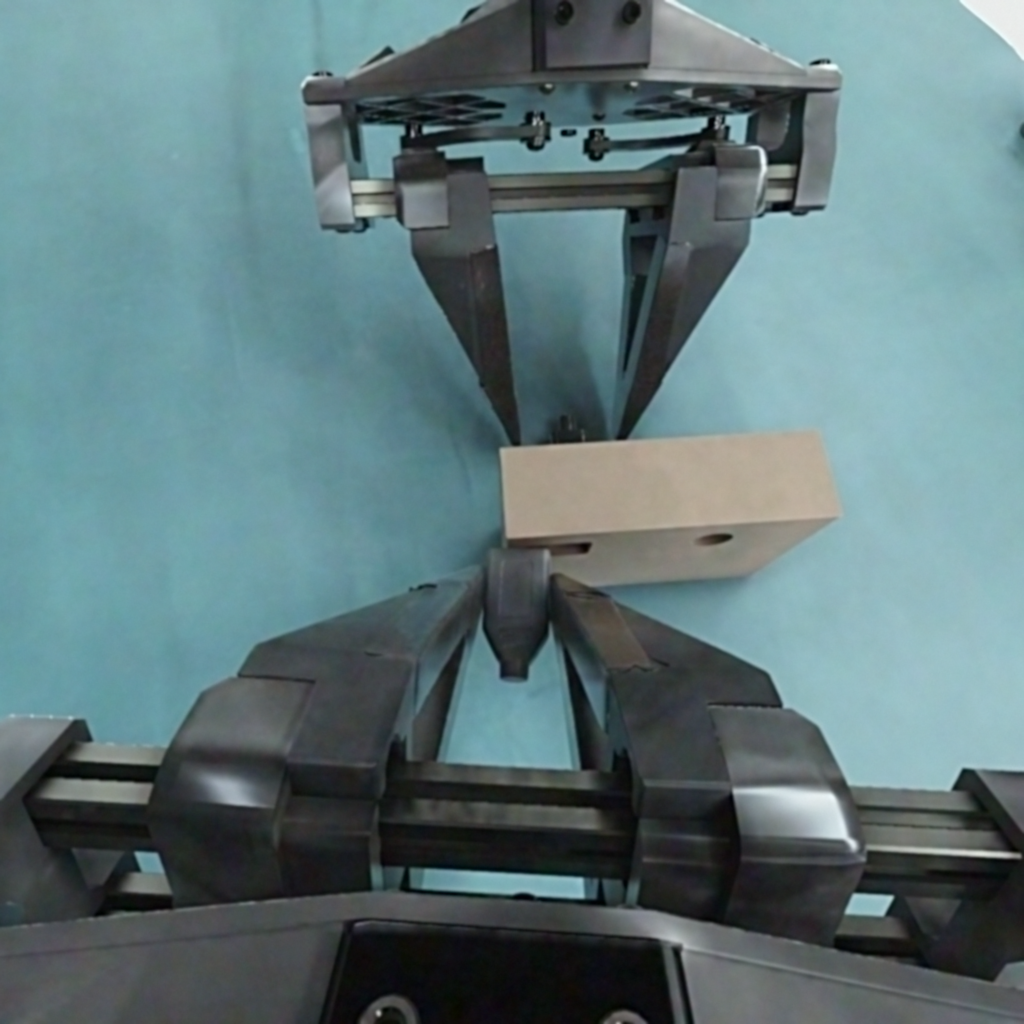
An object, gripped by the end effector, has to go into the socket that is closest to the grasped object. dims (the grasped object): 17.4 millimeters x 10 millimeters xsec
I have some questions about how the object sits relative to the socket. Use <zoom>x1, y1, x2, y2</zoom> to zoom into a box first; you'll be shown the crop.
<zoom>390, 440, 660, 710</zoom>
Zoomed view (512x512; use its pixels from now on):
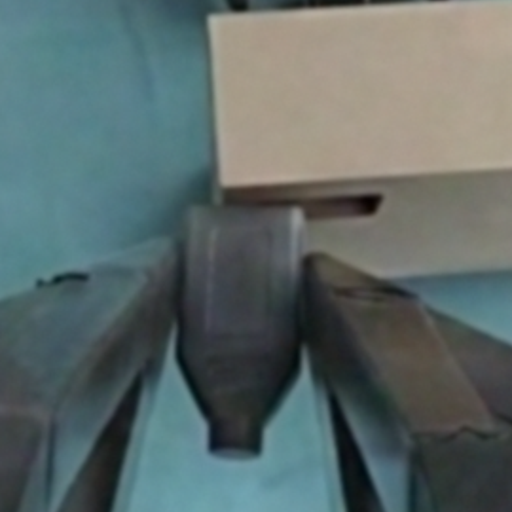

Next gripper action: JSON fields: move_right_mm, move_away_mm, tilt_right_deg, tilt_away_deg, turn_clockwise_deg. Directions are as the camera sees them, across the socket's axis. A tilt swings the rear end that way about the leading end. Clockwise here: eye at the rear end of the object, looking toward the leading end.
{"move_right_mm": 10.8, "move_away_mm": 4.4, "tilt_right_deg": 6, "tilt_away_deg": 7, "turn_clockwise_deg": 6}

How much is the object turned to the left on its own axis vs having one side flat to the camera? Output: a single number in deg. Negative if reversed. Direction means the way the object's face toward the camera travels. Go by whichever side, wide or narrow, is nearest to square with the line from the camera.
6

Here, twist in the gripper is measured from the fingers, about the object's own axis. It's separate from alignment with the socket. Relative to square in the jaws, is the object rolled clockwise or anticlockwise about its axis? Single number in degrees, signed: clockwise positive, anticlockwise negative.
-6
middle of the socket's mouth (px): (317, 208)
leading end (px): (245, 215)
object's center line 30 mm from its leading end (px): (236, 417)
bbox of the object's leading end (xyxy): [183, 201, 305, 229]
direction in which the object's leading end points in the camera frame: [0.05, -0.89, 0.46]
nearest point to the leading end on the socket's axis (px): (318, 217)
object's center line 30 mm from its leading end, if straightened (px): (262, 421)
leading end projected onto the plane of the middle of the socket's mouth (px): (245, 207)
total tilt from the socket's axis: 10°
